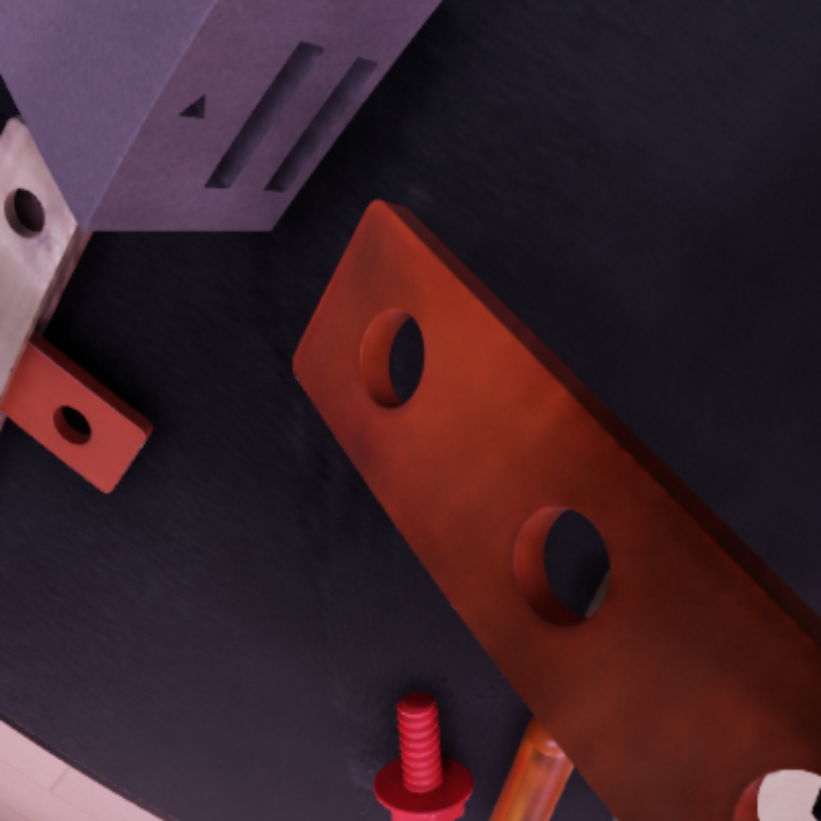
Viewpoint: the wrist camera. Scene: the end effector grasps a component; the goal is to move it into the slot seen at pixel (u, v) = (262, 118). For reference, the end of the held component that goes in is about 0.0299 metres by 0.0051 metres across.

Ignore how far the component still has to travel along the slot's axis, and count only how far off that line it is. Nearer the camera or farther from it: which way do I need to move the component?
Farther from it.

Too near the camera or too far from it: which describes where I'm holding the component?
Too near the camera.

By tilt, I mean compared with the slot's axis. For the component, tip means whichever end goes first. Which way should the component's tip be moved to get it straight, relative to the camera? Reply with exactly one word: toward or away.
toward

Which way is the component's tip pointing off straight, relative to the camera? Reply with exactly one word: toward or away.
away

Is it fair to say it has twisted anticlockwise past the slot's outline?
Yes

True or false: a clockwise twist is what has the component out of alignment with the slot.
False

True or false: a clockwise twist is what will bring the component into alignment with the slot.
True

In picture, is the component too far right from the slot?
No

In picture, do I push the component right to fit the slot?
Yes
